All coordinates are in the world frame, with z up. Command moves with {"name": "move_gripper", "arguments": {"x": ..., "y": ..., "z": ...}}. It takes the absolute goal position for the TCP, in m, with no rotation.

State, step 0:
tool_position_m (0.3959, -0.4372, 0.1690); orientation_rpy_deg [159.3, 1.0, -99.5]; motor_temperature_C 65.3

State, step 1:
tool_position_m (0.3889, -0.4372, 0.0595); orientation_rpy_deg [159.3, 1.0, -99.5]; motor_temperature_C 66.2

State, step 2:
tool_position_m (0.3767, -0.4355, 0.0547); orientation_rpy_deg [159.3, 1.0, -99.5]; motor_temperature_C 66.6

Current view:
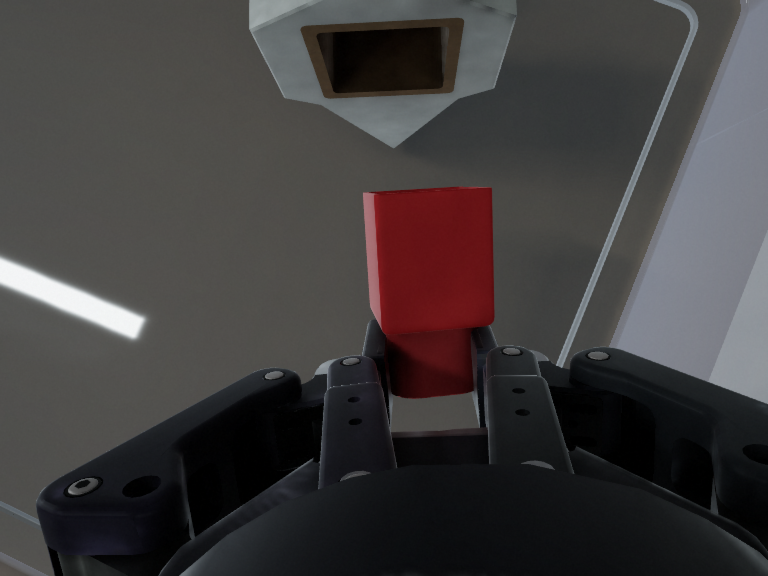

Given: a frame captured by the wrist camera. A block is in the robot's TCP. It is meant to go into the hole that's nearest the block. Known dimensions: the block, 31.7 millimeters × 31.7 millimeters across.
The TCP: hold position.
{"name": "move_gripper", "arguments": {"x": 0.3767, "y": -0.4355, "z": 0.0547}}

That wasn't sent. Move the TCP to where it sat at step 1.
{"name": "move_gripper", "arguments": {"x": 0.3889, "y": -0.4372, "z": 0.0595}}

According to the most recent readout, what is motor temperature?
66.6 C
